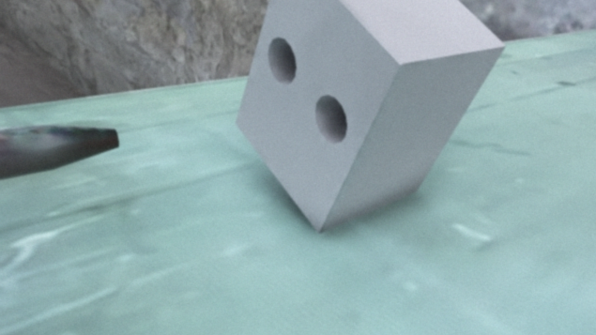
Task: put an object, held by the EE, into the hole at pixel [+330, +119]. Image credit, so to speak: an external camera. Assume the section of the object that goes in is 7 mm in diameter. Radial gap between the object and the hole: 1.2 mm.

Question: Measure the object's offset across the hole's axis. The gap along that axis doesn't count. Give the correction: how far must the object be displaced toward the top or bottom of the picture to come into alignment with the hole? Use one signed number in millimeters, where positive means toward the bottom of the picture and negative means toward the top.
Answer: +4.6 mm

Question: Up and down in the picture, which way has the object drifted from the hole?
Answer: Up

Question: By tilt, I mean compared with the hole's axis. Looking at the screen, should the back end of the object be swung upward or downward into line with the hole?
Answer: downward

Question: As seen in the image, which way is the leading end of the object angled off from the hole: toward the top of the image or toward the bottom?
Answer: bottom

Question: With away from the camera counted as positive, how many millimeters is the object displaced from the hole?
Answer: 7.2 mm

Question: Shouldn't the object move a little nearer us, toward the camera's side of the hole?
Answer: Yes

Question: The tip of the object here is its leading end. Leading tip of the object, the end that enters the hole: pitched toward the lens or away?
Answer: Toward the lens

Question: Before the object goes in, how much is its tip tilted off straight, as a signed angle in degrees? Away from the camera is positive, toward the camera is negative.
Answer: -5°
